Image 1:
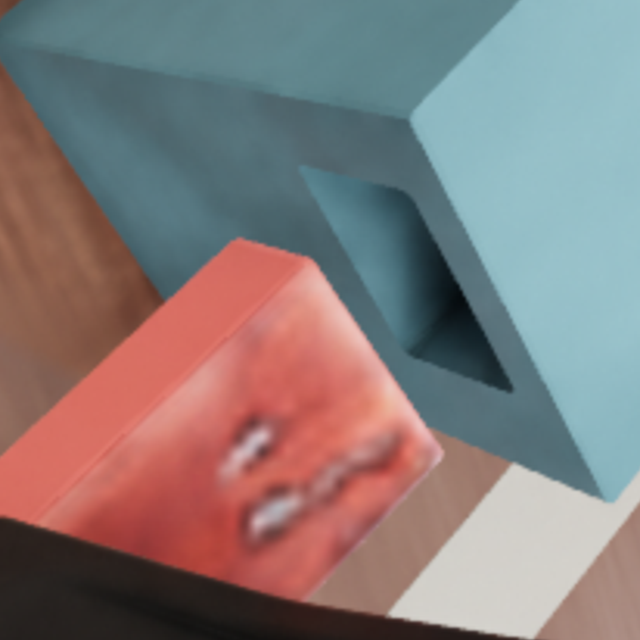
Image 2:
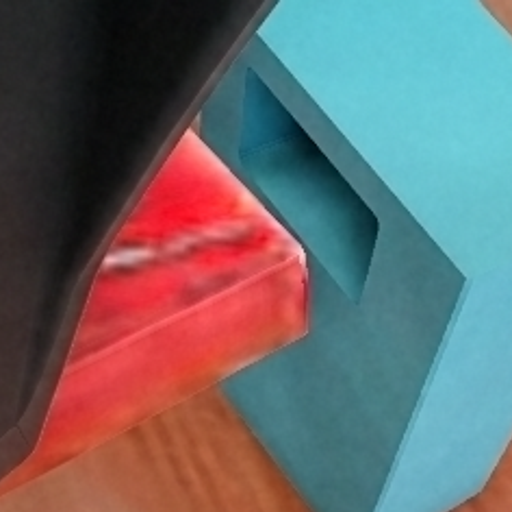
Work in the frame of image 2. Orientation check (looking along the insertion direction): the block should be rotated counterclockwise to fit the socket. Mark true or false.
False
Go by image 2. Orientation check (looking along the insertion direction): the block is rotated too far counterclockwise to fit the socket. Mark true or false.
True
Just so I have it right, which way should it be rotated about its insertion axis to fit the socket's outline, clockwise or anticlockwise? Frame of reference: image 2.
Clockwise
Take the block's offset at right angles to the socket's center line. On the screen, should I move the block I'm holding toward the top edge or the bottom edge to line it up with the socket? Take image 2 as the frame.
top
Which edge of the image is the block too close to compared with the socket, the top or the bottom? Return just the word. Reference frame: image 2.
bottom
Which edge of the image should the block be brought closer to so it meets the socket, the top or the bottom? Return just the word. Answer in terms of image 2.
top
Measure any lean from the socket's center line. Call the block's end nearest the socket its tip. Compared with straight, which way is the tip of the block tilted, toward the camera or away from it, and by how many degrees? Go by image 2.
Toward the camera, 3°
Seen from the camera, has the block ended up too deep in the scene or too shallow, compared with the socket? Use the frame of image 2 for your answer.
Too deep
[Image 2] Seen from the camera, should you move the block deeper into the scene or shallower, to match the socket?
Shallower
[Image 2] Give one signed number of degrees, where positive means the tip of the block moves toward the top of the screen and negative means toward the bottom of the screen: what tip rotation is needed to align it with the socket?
-2
